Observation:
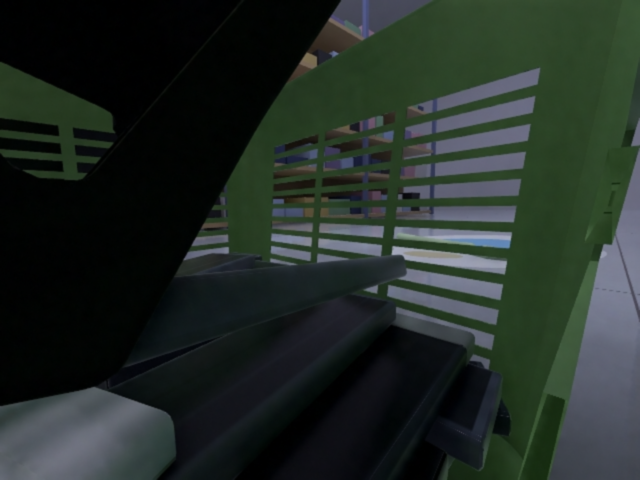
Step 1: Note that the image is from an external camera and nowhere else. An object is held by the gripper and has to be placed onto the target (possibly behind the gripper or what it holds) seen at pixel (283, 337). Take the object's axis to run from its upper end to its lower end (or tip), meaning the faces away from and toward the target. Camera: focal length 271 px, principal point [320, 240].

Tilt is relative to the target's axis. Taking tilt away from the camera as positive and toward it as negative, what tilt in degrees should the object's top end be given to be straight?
-14.3°

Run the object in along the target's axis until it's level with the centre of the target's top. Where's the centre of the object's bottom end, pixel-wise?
[293, 345]

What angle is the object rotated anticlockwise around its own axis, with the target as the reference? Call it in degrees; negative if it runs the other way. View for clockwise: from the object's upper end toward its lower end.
2.1

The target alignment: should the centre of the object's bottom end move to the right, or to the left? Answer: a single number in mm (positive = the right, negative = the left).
-3

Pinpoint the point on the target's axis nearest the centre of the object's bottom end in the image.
[281, 294]

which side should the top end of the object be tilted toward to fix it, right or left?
right

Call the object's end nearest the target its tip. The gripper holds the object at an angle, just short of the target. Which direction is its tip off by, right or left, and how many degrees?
Right, 5.0 degrees

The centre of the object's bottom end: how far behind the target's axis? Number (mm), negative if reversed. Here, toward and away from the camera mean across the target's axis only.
-5

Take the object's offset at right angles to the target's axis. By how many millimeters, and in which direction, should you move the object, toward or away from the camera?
5 mm away from the camera

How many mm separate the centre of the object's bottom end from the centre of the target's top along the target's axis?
12 mm

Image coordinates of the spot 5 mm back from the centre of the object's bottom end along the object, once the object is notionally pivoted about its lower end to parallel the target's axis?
[291, 281]

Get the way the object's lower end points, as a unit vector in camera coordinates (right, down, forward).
[0.14, 0.98, -0.11]

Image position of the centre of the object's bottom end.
[292, 300]

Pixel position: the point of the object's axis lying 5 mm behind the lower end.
[289, 280]
